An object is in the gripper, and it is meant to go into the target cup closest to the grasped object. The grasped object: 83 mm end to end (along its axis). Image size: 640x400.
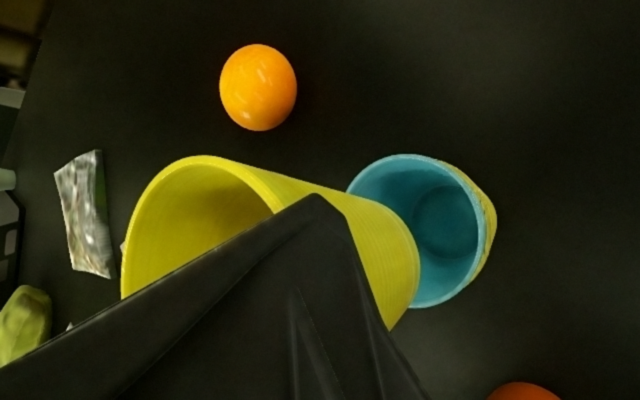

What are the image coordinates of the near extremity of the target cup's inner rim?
[475, 211]

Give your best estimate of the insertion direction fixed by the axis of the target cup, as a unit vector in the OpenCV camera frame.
[0.59, -0.01, 0.81]

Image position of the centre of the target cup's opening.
[401, 230]

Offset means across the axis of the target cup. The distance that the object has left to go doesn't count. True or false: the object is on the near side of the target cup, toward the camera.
False

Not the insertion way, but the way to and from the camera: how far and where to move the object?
7.0 mm closer to the camera

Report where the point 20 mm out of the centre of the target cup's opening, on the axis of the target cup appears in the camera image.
[384, 234]

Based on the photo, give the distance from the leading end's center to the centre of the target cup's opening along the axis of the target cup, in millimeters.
35.1 mm

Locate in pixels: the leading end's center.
[360, 261]
